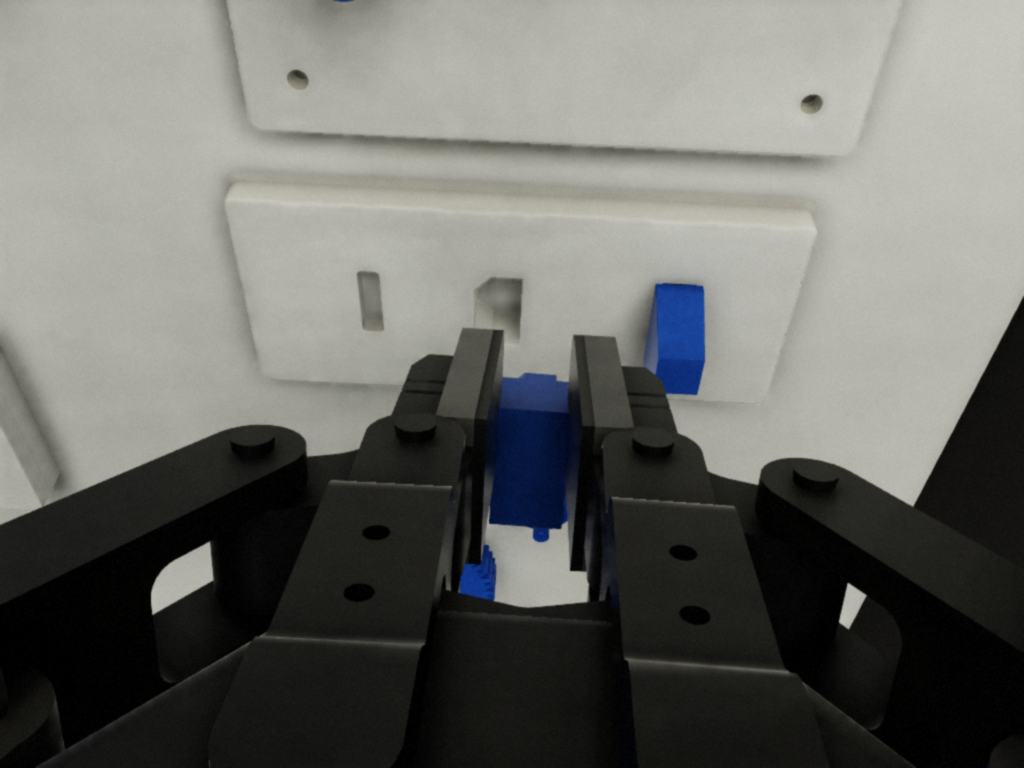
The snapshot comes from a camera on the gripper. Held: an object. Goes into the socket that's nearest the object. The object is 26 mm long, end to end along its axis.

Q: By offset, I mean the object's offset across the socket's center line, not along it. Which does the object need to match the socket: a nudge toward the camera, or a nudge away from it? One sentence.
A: It needs a nudge away from the camera.
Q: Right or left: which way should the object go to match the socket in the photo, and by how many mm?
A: Left, 8 mm
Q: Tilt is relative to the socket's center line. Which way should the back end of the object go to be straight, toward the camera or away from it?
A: Away from the camera, by 26°.
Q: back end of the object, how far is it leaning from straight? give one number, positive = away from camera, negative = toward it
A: -26°
